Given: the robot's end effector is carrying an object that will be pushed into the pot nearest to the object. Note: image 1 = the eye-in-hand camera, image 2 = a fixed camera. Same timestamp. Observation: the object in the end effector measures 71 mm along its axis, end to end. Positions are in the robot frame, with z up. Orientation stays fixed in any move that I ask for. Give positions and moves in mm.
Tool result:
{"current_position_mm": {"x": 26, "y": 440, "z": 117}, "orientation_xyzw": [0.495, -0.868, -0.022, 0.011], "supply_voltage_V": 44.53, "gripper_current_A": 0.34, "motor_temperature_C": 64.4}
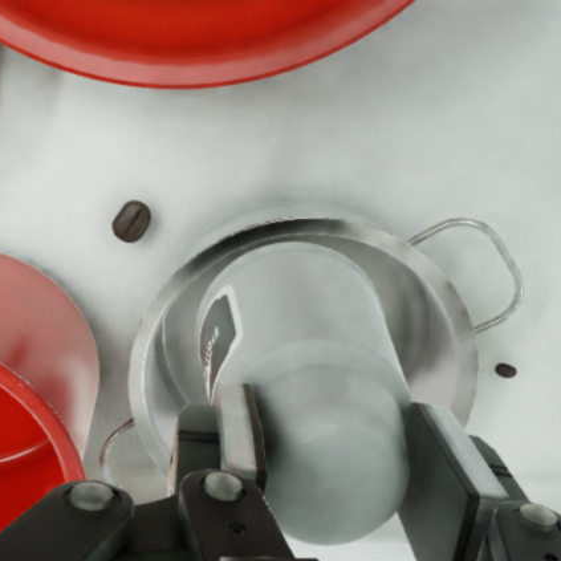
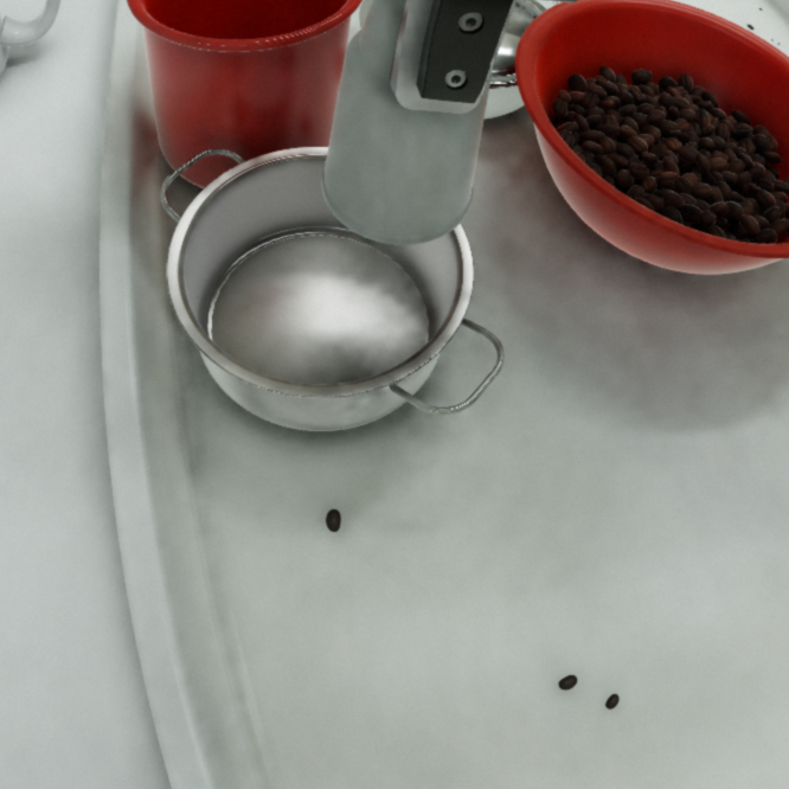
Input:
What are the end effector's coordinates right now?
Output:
{"x": 26, "y": 440, "z": 117}
